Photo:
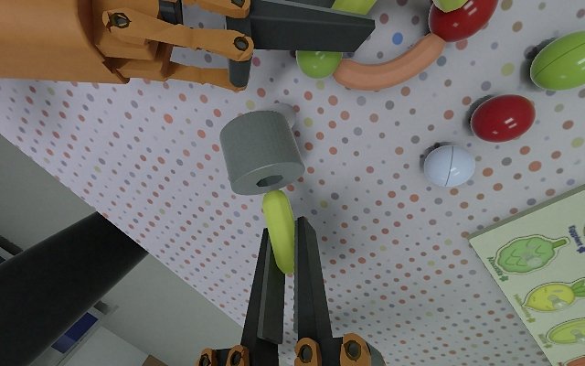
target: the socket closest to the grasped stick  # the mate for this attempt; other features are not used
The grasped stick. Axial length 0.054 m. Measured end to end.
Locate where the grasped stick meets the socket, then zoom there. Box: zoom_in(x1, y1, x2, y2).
zoom_in(190, 160, 350, 320)
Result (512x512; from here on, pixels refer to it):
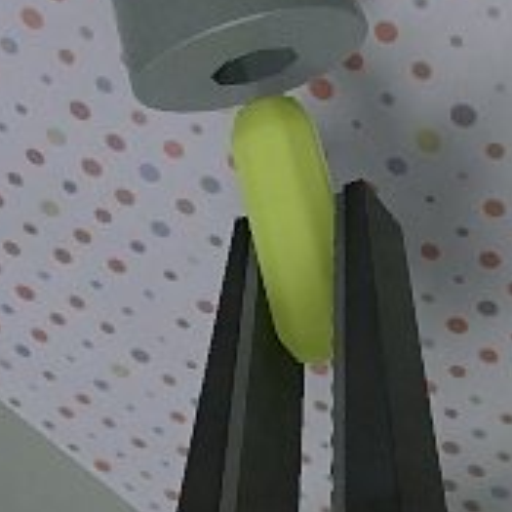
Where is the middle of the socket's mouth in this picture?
(255, 67)
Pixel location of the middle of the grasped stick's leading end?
(265, 102)
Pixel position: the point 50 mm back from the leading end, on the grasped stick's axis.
(326, 337)
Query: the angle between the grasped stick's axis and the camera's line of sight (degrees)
77 deg
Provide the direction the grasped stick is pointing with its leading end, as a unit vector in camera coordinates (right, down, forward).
[-0.27, -0.93, 0.24]
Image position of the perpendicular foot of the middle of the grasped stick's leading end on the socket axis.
(265, 100)
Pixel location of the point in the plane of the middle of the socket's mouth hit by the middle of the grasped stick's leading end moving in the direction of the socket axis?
(255, 70)
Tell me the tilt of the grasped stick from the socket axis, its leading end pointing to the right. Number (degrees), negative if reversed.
+2
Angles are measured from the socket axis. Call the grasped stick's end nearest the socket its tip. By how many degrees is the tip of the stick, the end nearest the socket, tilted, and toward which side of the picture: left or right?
2° to the right
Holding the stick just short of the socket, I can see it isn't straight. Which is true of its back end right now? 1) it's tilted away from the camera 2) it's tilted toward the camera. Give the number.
1
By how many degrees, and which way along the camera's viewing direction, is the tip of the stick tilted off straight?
3° toward the camera
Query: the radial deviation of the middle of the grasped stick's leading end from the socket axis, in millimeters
1.8 mm
